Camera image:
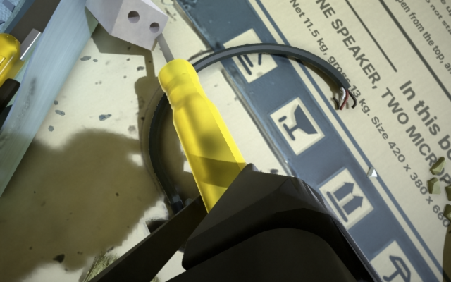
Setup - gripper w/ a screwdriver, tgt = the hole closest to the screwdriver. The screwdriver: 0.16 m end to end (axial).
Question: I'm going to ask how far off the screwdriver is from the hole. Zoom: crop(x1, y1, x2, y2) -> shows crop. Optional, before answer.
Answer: crop(120, 0, 220, 100)
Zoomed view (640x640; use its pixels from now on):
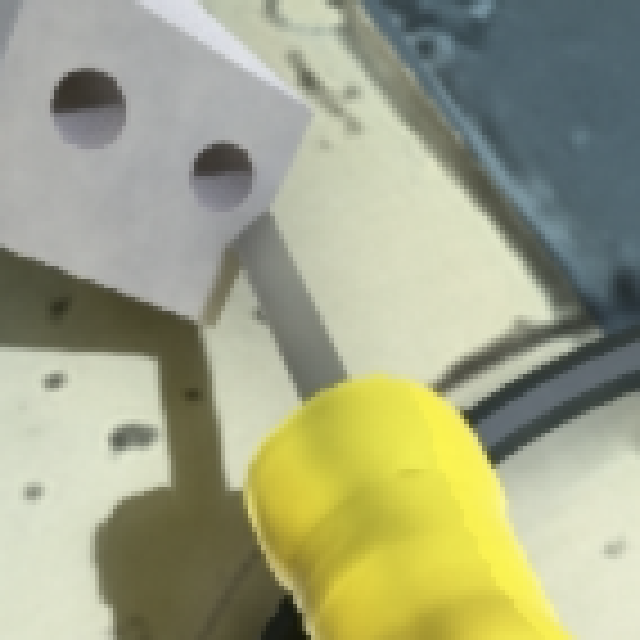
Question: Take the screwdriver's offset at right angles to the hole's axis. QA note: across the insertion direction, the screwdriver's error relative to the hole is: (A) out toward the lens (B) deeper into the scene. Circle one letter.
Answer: B
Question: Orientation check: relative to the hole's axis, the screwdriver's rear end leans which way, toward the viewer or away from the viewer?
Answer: toward
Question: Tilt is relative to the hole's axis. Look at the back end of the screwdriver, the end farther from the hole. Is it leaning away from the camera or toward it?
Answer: Toward it
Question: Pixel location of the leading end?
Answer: (251, 226)
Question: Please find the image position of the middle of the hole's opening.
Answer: (222, 177)
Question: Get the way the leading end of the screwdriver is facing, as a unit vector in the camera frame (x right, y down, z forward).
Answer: [-0.41, -0.81, 0.42]
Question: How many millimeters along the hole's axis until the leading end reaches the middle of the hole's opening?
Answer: 3 mm
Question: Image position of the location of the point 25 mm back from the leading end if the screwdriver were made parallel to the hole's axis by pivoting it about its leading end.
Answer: (361, 337)
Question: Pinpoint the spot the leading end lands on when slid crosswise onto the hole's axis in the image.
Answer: (235, 190)
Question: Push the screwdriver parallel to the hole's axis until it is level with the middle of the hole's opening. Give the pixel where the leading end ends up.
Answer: (238, 214)
